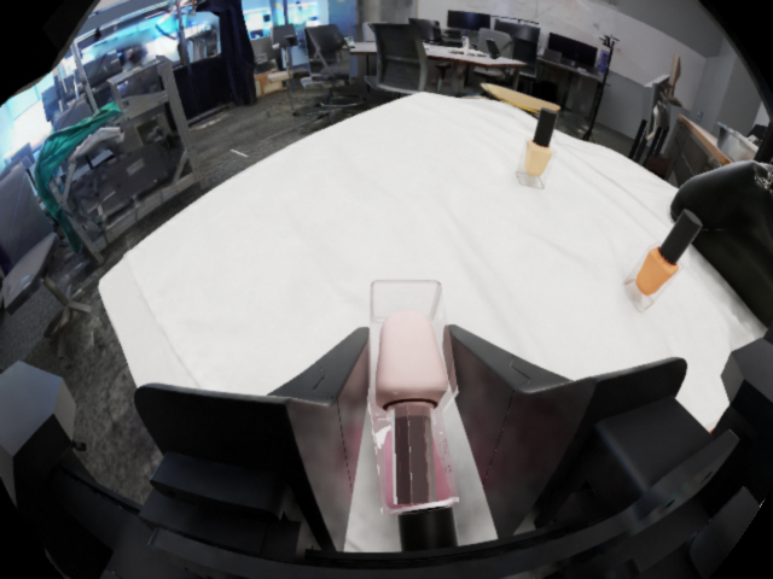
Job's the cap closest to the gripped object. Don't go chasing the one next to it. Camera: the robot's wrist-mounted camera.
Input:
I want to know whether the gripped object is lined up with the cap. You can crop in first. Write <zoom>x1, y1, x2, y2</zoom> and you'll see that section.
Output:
<zoom>300, 369, 510, 579</zoom>
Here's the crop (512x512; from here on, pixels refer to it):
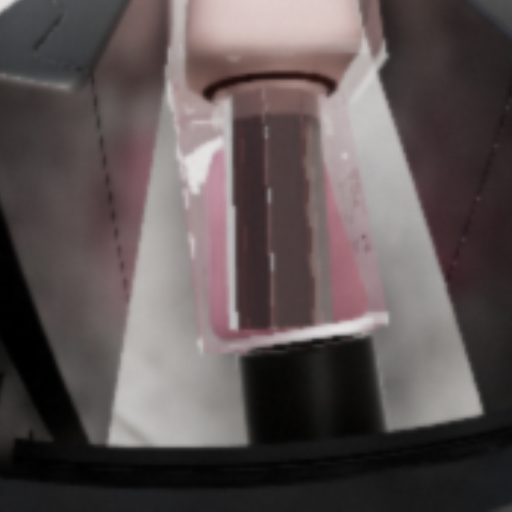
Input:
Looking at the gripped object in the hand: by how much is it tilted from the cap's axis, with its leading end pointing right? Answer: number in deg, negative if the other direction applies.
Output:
-5
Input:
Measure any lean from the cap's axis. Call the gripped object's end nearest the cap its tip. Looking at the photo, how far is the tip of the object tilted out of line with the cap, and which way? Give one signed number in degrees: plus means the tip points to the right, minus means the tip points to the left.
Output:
-5°
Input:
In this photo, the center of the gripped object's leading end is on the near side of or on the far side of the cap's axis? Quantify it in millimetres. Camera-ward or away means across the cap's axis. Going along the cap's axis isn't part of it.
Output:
Unclear from this view: probably between 14.0 mm to the near side and 10.0 mm to the far side. A closer look or another angle would help.
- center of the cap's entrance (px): (304, 343)
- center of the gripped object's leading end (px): (281, 327)
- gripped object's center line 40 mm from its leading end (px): (267, 38)
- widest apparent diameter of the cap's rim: 118 px
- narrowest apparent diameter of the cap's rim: 7 px
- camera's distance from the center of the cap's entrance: 9.7 cm
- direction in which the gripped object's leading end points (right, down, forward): [0.02, 0.77, -0.63]
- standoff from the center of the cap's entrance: 2.5 mm
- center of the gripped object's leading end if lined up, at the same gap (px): (301, 324)
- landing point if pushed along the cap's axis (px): (283, 346)
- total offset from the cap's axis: 2.5 mm
